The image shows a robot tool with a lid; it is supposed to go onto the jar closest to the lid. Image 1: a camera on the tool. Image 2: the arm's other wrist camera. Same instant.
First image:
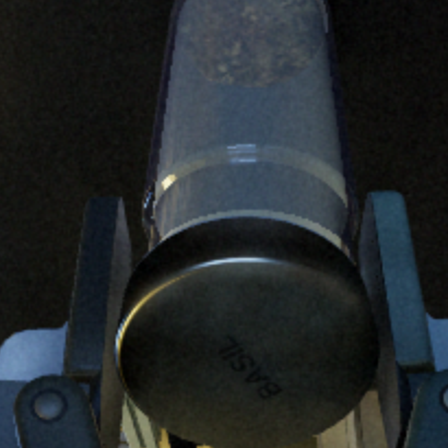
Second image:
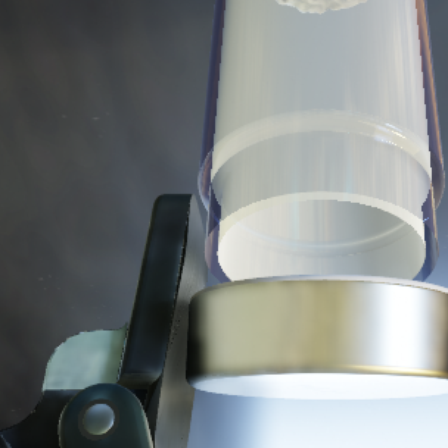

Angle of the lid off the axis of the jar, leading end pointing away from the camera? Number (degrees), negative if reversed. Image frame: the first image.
17
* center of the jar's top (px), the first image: [250, 230]
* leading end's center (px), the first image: [246, 317]
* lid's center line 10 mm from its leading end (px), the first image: [246, 353]
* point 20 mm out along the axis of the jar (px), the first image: [250, 313]
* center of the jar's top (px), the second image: [321, 200]
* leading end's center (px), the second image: [327, 303]
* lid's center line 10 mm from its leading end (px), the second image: [326, 364]
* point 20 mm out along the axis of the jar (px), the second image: [321, 299]
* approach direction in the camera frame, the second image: [0.00, -0.82, 0.57]
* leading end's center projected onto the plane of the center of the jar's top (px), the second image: [326, 199]
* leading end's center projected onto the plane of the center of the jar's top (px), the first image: [246, 231]
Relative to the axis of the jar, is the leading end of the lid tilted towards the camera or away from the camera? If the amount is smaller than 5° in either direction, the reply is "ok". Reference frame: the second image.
towards
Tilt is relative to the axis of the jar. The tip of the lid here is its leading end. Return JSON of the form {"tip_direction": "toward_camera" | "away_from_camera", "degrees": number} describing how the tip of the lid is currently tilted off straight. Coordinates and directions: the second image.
{"tip_direction": "toward_camera", "degrees": 17}
